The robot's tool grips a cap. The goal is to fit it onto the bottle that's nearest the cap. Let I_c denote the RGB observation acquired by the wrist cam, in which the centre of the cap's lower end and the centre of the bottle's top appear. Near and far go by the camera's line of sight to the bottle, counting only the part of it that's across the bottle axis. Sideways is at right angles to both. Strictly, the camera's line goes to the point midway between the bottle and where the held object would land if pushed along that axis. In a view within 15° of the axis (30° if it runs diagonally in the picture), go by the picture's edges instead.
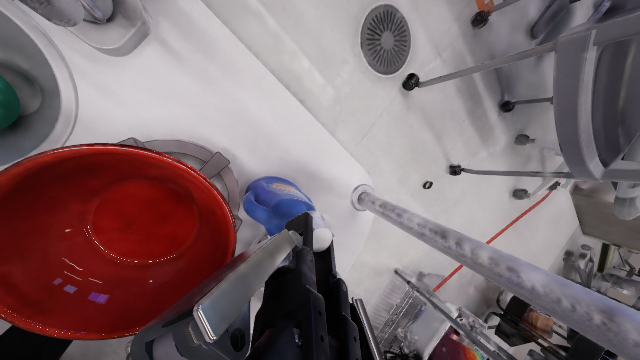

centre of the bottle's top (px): [295, 227]
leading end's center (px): [309, 225]
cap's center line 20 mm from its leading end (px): [318, 237]
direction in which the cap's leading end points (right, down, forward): [-0.38, -0.25, 0.89]
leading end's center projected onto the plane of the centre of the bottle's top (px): [303, 218]
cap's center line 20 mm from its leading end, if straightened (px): [318, 236]
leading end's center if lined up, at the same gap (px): [300, 235]
